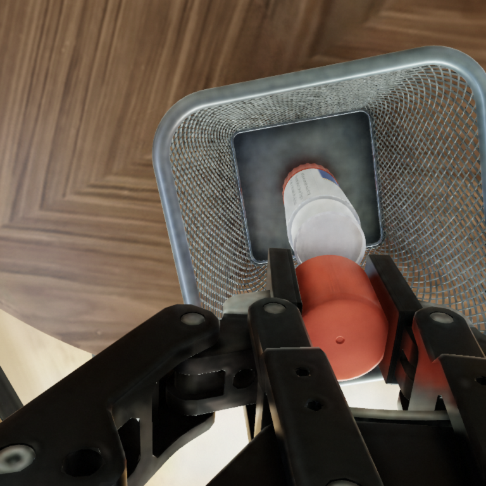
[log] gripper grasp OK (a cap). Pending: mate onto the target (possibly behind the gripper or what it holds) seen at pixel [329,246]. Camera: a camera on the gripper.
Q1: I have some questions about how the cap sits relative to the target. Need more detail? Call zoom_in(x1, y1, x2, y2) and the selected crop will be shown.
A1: zoom_in(220, 180, 450, 410)
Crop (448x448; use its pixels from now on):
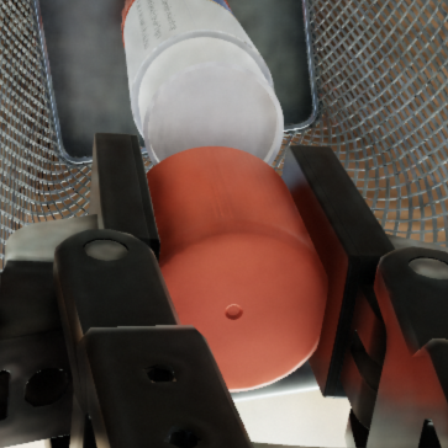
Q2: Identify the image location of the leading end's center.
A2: (208, 224)
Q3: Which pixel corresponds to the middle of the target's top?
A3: (213, 129)
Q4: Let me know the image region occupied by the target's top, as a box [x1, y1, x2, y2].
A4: [143, 61, 283, 194]
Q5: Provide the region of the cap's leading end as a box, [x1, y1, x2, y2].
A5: [122, 145, 294, 298]
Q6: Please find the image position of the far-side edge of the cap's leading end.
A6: (231, 294)
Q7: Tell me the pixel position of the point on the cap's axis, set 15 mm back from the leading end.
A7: (222, 272)
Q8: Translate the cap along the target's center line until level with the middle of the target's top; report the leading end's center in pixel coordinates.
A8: (200, 194)
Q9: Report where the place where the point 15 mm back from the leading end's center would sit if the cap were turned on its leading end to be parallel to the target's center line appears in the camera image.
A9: (219, 262)
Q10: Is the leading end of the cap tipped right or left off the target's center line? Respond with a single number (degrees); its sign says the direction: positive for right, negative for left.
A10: 0
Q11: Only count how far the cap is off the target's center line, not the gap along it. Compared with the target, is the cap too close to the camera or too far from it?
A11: Too far
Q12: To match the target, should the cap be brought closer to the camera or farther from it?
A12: Closer
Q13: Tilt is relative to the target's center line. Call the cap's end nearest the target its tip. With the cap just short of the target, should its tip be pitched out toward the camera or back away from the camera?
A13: Back away from the camera
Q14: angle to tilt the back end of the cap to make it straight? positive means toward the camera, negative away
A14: +6°
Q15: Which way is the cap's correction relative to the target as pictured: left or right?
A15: Right
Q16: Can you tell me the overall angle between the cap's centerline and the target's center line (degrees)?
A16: 6
